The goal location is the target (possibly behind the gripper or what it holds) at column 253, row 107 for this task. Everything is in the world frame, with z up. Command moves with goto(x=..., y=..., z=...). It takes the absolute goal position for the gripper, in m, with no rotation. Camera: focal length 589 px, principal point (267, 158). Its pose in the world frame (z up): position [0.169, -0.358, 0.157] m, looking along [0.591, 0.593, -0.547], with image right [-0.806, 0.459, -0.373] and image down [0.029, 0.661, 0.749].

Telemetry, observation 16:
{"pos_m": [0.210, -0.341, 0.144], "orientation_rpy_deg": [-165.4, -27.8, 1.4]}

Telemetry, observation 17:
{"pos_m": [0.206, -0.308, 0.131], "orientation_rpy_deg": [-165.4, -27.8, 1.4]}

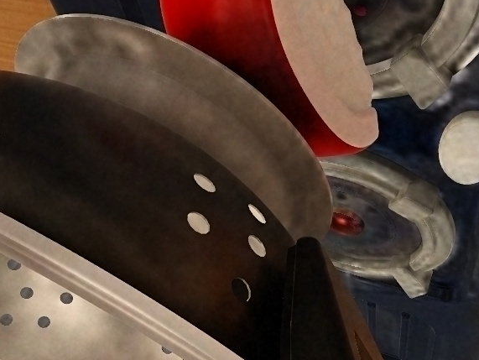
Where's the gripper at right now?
[0.206, -0.308, 0.131]
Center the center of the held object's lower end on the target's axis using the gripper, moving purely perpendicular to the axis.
goto(x=0.199, y=-0.302, z=0.131)
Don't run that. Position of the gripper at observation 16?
[0.210, -0.341, 0.144]
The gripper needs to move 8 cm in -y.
goto(x=0.206, y=-0.388, z=0.131)
